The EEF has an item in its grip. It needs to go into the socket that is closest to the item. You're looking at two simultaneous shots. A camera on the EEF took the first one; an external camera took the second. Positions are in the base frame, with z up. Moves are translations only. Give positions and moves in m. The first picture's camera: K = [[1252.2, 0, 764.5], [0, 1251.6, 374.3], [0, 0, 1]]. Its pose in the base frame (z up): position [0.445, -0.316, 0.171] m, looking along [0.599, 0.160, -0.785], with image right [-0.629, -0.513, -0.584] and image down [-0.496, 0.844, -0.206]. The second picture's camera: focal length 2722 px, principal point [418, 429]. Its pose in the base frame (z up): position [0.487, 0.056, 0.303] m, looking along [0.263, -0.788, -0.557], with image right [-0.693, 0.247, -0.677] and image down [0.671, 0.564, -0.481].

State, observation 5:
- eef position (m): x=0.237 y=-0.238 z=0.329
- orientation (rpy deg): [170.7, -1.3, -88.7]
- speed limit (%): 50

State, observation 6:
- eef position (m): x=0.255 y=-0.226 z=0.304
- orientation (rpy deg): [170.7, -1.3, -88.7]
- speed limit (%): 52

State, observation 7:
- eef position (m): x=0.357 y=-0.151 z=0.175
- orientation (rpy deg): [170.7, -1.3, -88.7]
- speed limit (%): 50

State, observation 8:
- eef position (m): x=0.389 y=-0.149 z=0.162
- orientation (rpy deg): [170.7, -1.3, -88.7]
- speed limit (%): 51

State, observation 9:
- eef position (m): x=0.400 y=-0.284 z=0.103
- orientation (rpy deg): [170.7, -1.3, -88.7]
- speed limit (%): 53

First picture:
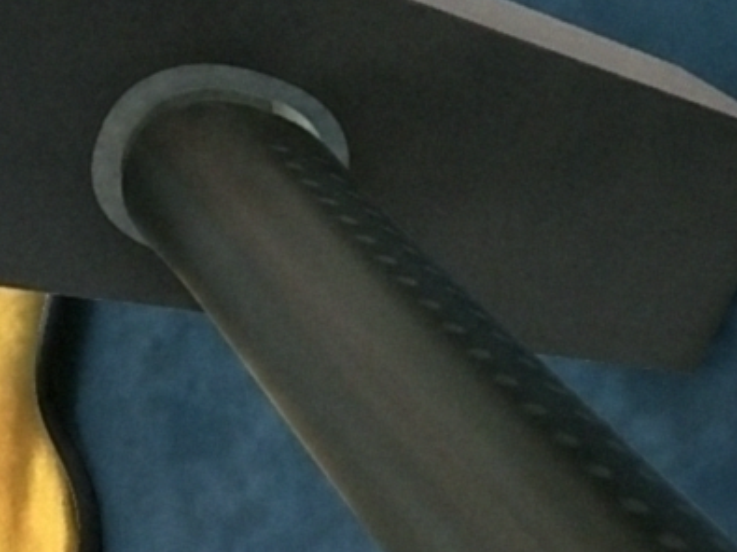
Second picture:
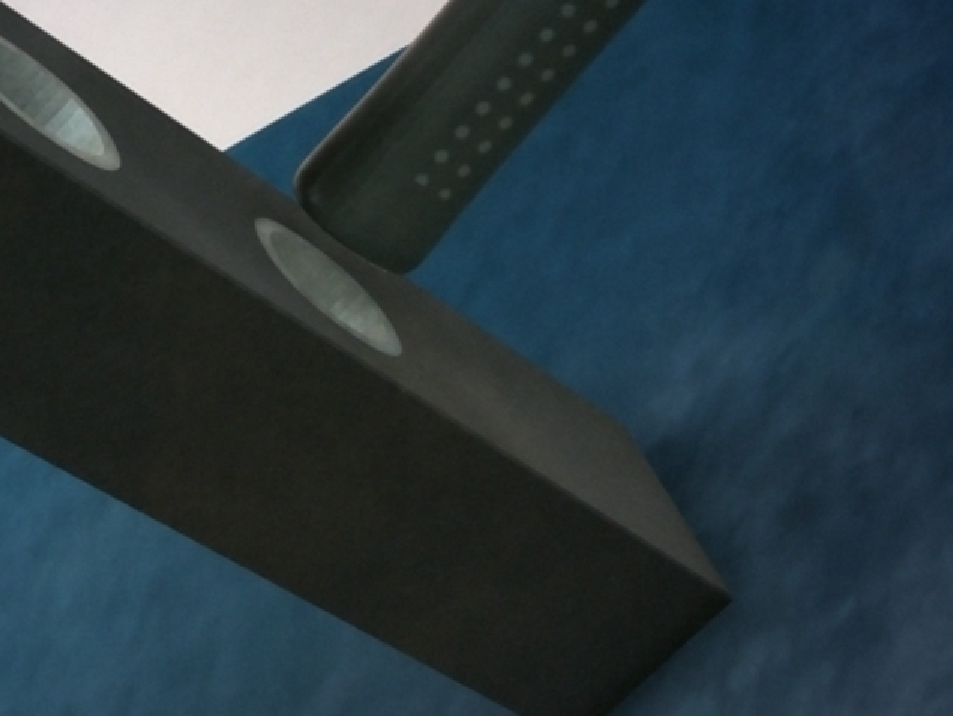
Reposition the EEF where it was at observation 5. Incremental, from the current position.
x=-0.163 y=0.046 z=0.226
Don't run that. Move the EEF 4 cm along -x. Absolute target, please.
x=0.360 y=-0.284 z=0.103
